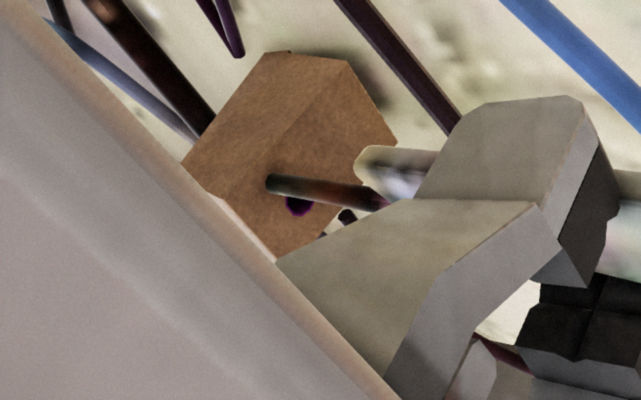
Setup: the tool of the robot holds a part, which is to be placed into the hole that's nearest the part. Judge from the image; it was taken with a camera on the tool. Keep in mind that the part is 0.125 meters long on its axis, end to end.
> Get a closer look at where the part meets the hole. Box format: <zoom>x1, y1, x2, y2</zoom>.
<zoom>180, 80, 340, 240</zoom>
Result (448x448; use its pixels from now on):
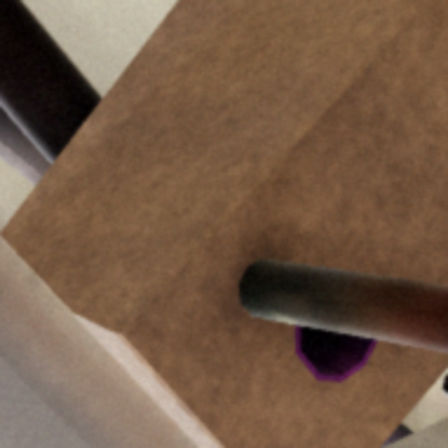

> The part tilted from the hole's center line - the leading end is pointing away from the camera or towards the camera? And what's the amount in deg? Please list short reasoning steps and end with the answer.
If it were straight, the part would be seen about 36° from end-on
It's seen about 34° from end-on
Its back end leans 36 - 34 = 2° towards the camera, so its leading end points away from the camera
Final answer: away, 2 degrees

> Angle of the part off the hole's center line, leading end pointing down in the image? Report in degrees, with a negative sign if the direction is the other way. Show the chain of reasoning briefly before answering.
Leading end at [262, 287]
20 mm back along its center line: [405, 316]
If it were straight, that would be at [403, 342]
The difference has a component of 25.6 px up in the image
At about 12.93 px/mm, that's 25.6 / 12.93 = 2.0 mm
Its back end leans asin(2.0 / 20) = 6° that way, so its leading end points down in the image
Final answer: 6

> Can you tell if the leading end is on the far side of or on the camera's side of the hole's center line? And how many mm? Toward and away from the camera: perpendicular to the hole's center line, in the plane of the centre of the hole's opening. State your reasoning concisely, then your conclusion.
Leading end at [262, 287], hole at [337, 332]
Gap along the axis ≈ 1.0 mm
Pushed straight in, it lands at [255, 285]
Its miss has a component of 93.3 px towards the camera
Scale that way ≈ 9.24 px/mm
Offset = 93.3 / 9.24 = 10.1 mm
Final answer: camera's side, 10.1 mm

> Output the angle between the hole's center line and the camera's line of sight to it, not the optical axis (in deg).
38 degrees

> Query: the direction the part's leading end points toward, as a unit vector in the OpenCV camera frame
[-0.60, -0.13, 0.79]

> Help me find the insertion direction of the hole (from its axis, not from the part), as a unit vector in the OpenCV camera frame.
[-0.59, -0.23, 0.77]

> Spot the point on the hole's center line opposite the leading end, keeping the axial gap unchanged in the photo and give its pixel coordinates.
[344, 334]
